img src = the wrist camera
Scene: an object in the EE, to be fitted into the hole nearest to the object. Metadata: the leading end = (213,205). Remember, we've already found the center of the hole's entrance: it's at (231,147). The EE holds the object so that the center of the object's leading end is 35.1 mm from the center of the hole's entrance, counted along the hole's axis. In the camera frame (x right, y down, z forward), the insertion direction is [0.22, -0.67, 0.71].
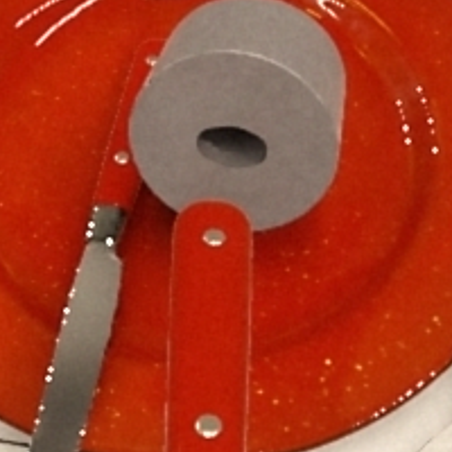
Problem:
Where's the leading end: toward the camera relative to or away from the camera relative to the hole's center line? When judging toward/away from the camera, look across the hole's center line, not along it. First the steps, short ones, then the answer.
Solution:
Leading end at (213,205), hole at (231,147)
Gap along the axis ≈ 35.1 mm
Pushed straight in, it lands at (235,134)
Its miss has a component of 13.5 px toward the camera
Scale that way ≈ 3.0 px/mm
Offset = 13.5 / 3.0 = 4.5 mm
=> toward

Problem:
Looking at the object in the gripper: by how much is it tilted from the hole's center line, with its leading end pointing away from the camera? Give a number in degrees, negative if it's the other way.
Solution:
-4

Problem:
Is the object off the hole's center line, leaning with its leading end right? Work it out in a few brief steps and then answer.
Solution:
Leading end at (213,205)
50 mm back along its center line: (207,368)
If it were straight, that would be at (168,348)
The difference has a component of 43.7 px right
At about 4.91 px/mm, that's 43.7 / 4.91 = 8.9 mm
Its tail end leans asin(8.9 / 50) = 10° that way, so its leading end points left
=> no
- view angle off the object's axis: 42°
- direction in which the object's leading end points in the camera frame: [0.06, -0.76, 0.65]
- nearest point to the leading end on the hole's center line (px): (209,219)
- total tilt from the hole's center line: 11°
